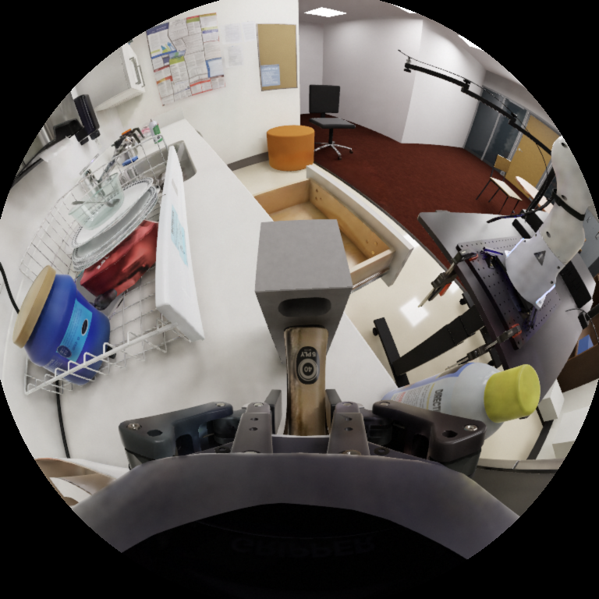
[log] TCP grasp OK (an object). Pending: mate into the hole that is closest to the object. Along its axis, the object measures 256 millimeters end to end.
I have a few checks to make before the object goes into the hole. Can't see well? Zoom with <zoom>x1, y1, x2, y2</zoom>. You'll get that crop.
<zoom>200, 280, 400, 480</zoom>
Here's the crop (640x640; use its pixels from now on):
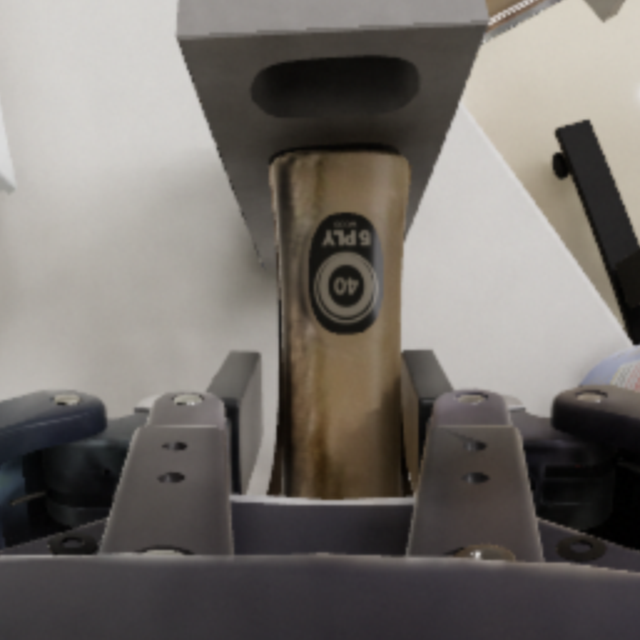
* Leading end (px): (340, 166)
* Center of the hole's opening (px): (334, 164)
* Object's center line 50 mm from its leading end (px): (337, 381)
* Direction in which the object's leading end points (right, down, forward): [0.02, -0.87, 0.50]
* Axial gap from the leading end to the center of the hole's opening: 4.8 mm
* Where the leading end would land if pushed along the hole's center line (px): (339, 147)
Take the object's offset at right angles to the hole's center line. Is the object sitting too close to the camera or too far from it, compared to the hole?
Too close
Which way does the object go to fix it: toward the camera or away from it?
Away from the camera, 11.1 mm.
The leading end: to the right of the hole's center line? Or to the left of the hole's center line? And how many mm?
Right, 1.5 mm
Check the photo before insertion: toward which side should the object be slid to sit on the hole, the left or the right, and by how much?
The left, 1.5 mm
